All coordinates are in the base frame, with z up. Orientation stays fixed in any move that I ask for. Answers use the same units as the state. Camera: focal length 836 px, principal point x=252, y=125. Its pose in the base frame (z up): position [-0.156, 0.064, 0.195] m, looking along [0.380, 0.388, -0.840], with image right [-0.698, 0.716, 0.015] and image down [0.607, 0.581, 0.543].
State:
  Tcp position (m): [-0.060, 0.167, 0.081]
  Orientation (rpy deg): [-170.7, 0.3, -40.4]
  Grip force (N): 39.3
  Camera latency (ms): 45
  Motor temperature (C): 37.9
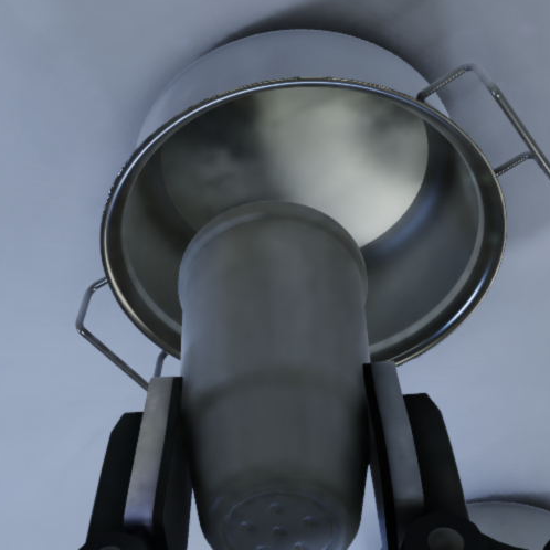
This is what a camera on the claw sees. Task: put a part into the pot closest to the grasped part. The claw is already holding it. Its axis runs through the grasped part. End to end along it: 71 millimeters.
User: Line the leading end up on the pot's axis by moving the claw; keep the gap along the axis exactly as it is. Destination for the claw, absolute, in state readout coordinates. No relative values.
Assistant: [-0.069, 0.169, 0.081]
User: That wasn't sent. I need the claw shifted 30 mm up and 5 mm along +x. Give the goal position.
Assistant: [-0.055, 0.167, 0.111]
